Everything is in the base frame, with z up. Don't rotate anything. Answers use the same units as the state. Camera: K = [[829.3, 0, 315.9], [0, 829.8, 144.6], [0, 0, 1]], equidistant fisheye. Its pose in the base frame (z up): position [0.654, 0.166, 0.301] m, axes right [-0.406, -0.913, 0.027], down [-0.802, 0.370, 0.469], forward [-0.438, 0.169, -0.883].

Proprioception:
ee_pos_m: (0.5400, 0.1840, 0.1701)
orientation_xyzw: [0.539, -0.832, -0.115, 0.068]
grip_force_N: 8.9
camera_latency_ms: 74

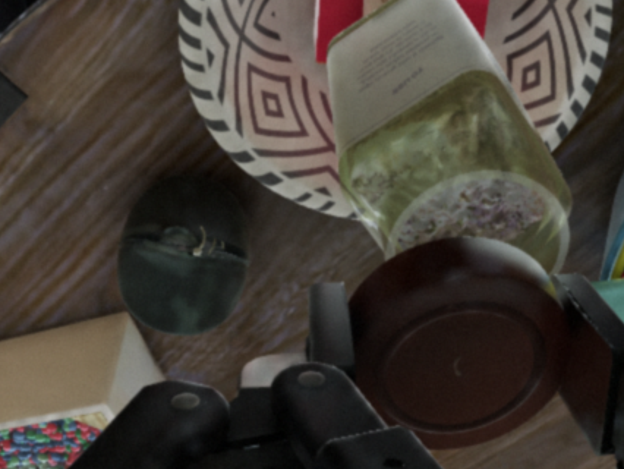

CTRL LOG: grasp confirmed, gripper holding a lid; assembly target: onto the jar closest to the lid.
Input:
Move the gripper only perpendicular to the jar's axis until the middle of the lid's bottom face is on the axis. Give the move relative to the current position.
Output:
(0.0077, -0.0108, 0.0000)

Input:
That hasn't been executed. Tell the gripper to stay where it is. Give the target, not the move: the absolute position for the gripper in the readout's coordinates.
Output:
(0.5400, 0.1840, 0.1701)
